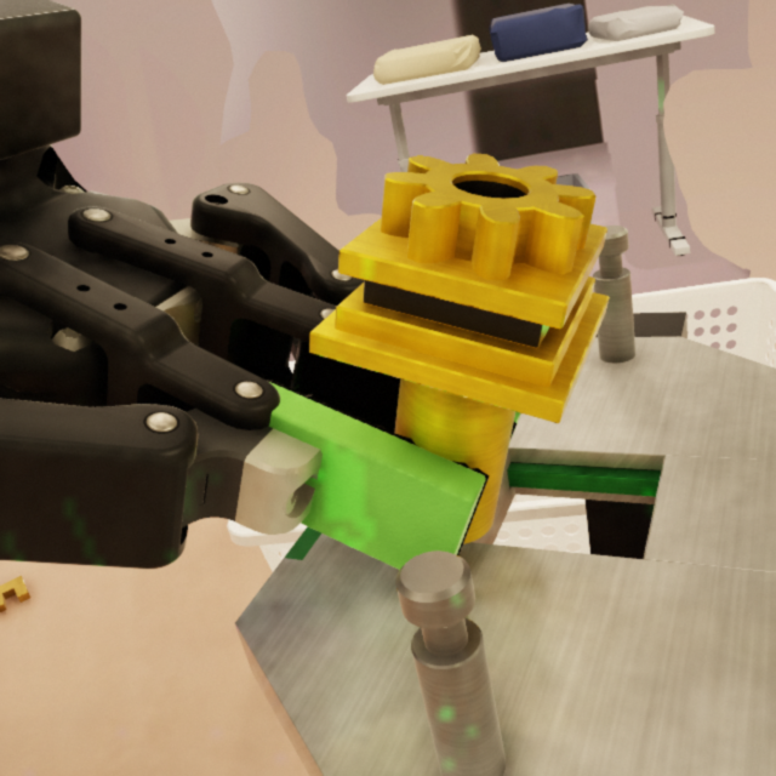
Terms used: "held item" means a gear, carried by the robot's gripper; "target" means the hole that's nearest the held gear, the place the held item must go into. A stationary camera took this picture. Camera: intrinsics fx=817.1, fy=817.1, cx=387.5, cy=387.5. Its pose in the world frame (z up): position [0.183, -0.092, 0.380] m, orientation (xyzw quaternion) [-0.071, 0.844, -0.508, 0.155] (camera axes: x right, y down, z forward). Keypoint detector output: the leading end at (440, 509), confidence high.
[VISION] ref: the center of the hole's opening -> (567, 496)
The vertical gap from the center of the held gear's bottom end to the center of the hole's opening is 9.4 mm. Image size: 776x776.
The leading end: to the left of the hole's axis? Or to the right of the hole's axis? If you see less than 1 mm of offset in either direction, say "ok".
Left
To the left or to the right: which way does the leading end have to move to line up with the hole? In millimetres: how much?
26.7 mm right
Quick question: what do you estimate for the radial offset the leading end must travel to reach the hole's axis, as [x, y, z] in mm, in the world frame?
[-23.0, -18.0, 0.0]
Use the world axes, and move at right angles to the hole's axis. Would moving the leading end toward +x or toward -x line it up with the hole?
-x
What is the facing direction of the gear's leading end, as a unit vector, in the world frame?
[0.29, -0.02, -0.96]
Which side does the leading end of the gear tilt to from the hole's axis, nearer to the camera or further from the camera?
Further
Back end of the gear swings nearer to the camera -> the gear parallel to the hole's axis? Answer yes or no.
No
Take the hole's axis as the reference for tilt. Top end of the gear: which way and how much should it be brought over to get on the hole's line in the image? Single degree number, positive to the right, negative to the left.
-16°
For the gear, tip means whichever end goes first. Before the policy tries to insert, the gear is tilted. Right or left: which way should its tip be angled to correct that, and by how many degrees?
Right, 16 degrees
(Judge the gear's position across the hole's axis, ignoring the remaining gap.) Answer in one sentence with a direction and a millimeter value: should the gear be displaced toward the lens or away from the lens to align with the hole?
It should be displaced 11.8 mm away from the lens.
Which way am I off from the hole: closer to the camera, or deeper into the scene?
Closer to the camera.
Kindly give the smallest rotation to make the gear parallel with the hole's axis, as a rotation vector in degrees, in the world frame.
[1, 17, 0]
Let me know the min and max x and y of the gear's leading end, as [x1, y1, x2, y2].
[386, 475, 493, 546]
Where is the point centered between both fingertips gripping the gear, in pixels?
(481, 490)
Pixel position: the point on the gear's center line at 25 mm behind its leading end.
(456, 407)
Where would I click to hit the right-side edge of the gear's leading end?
(493, 513)
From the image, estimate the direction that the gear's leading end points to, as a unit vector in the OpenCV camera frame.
[-0.08, 0.84, 0.53]
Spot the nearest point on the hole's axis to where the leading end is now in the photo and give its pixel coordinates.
(563, 460)
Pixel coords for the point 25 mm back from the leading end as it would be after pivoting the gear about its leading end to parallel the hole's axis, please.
(419, 402)
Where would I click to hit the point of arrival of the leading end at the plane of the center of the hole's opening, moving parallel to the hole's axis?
(447, 545)
